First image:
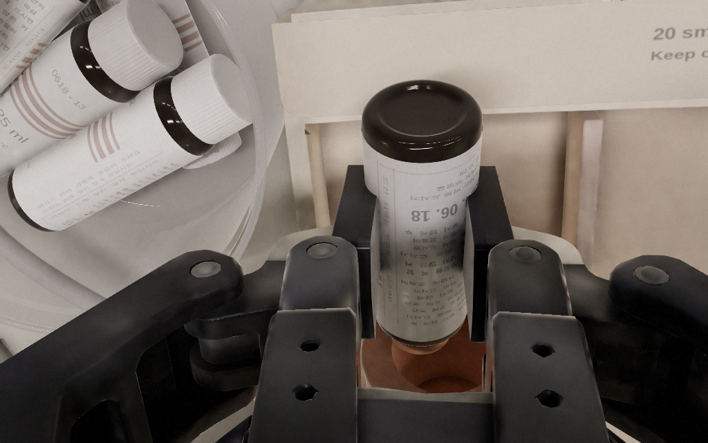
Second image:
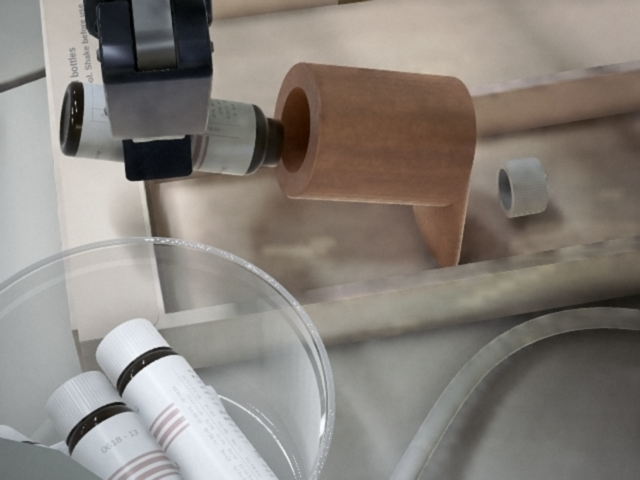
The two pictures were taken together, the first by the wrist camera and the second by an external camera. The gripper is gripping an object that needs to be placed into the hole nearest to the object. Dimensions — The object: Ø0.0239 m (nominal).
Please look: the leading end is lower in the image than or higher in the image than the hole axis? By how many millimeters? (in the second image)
Lower, 5 mm

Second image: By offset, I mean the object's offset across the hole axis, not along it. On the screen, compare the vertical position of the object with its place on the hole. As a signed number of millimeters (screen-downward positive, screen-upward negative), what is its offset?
+5 mm

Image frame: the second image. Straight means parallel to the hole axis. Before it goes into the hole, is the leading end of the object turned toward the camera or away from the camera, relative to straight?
toward

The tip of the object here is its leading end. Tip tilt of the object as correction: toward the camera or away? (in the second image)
As correction, the tip should be tilted 2.1° away from the camera.

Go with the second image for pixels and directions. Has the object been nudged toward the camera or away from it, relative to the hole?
Toward it

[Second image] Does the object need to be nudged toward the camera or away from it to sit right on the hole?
Away from it

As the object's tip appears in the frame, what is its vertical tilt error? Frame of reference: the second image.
Tip tilted down

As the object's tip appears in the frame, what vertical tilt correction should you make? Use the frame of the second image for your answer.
Tip tilted up
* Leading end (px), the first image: (419, 329)
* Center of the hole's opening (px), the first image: (445, 347)
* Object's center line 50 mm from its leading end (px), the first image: (421, 186)
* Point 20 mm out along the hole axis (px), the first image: (443, 299)
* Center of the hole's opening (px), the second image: (294, 130)
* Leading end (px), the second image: (276, 143)
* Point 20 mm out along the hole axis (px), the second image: (238, 126)
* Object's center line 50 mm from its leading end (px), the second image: (127, 125)
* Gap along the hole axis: 8 mm
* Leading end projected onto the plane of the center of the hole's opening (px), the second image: (298, 144)
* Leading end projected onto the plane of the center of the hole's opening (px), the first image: (421, 346)

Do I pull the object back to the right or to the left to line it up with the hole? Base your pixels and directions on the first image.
right

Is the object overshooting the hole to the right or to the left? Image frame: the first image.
left
